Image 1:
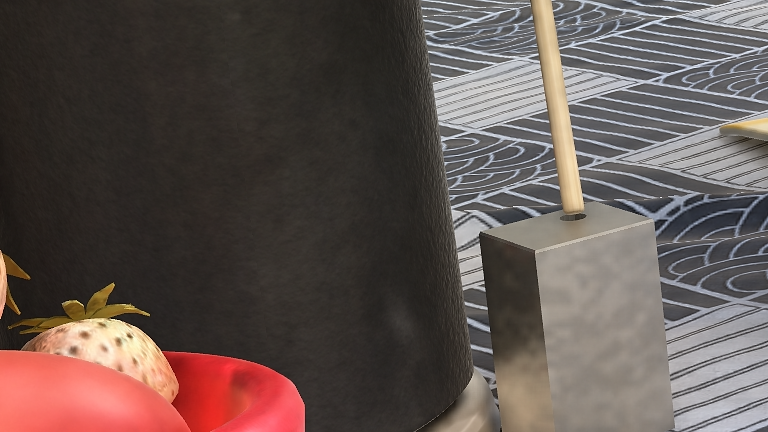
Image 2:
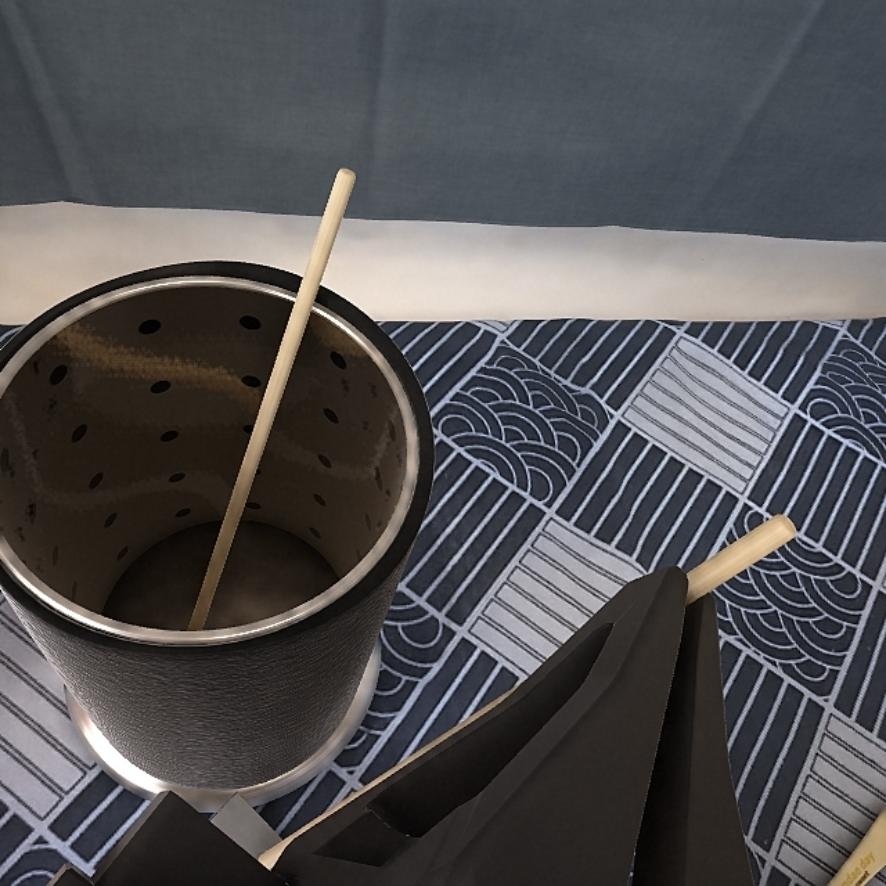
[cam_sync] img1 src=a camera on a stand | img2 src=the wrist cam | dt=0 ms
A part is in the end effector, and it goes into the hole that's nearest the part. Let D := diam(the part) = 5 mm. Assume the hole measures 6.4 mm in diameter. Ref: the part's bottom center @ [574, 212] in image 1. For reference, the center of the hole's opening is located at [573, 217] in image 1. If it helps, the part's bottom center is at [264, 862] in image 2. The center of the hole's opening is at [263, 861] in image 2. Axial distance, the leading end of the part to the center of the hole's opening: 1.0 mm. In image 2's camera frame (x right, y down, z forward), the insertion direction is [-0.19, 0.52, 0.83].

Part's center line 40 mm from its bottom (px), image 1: [547, 46]
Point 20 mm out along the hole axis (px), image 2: [263, 855]
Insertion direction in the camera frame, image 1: [0.12, 0.96, 0.25]
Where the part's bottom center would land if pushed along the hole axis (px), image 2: [264, 862]
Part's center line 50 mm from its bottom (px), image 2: [344, 811]
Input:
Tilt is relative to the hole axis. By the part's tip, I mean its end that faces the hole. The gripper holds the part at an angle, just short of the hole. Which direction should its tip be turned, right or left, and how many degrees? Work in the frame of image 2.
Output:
Right, 23 degrees
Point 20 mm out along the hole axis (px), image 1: [563, 133]
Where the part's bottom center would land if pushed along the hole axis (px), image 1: [574, 216]
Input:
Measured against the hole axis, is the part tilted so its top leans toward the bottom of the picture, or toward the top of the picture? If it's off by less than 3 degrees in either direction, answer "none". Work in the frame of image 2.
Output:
Up
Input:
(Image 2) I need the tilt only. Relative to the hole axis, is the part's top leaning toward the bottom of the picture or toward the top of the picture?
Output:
Up
